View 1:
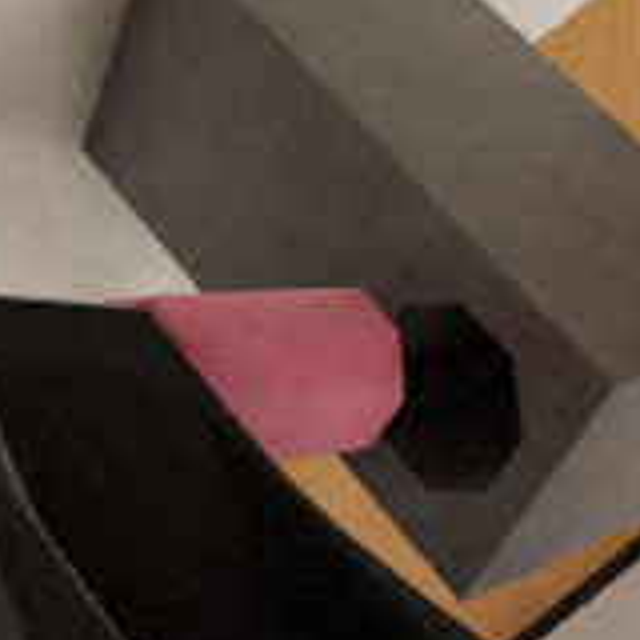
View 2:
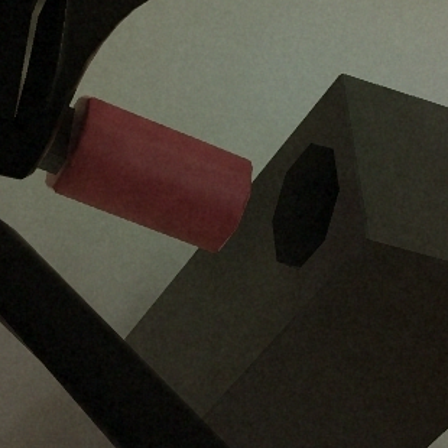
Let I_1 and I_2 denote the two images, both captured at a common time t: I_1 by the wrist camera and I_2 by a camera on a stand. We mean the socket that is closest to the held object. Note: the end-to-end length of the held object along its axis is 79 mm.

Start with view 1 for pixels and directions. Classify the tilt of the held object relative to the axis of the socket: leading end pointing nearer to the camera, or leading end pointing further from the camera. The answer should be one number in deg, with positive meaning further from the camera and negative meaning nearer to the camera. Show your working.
If it were straight, the held object would be seen about 47° from end-on
It's seen about 41° from end-on
Its back end leans 47 - 41 = 6° nearer to the camera, so its leading end points further from the camera
Final answer: 6

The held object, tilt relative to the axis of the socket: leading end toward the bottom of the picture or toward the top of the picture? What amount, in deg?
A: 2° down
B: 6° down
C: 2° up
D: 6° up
B

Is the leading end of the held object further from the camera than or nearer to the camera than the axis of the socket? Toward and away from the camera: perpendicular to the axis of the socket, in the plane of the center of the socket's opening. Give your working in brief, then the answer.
View 1: leading end at [345, 368], socket at [442, 398]
View 2: leading end at [231, 206], socket at [304, 205]
Let g be the gap along the axis, d the offset away from view 1's camera, and s the offset downward in view 1
s ≈ -7.0 mm
In view 1 it looks 10.2 mm out along the axis: 0.69 g + 0.73 d + 0.02 s = 10.2
In view 2 it looks 13.6 mm out along the axis: 0.89 g - 0.07 d - 0.44 s = 13.6
Solving: g = 12.0 mm, d = 2.8 mm
Final answer: Further
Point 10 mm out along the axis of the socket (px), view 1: [388, 415]
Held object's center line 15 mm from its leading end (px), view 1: [259, 377]
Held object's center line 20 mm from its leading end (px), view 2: [137, 169]
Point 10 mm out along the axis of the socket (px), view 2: [259, 193]
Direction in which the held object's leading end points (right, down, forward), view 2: [0.87, 0.36, 0.33]
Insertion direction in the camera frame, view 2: [0.86, 0.26, 0.44]
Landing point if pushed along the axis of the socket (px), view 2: [285, 220]
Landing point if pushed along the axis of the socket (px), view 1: [412, 350]
